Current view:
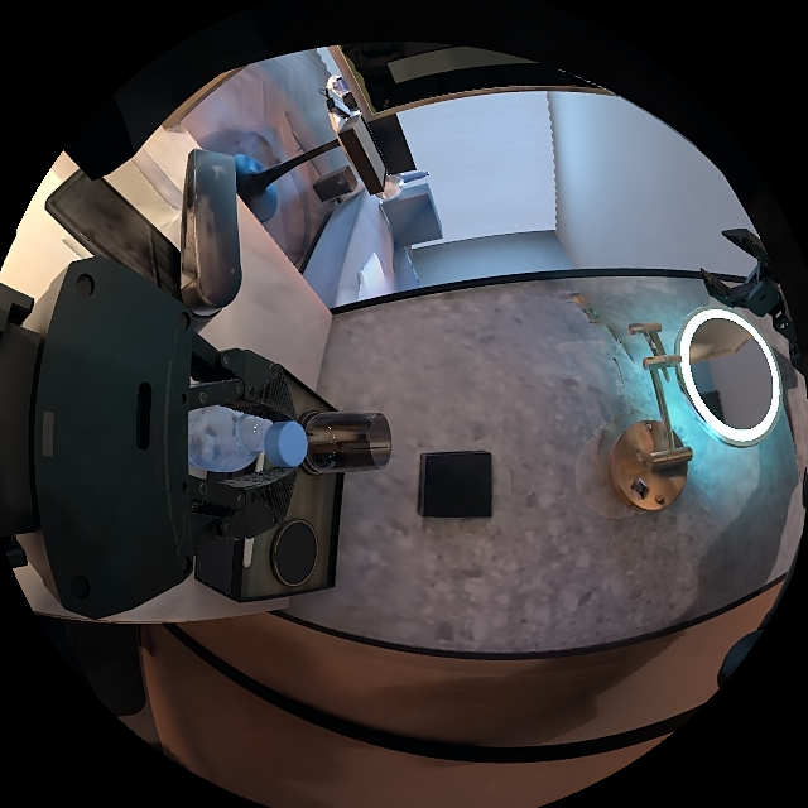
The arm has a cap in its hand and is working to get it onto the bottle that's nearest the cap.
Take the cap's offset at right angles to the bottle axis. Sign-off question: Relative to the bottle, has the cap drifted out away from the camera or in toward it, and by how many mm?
Out away from the camera, 5.0 mm
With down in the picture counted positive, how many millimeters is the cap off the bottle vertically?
8.2 mm
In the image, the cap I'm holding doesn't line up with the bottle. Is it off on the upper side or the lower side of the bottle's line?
lower
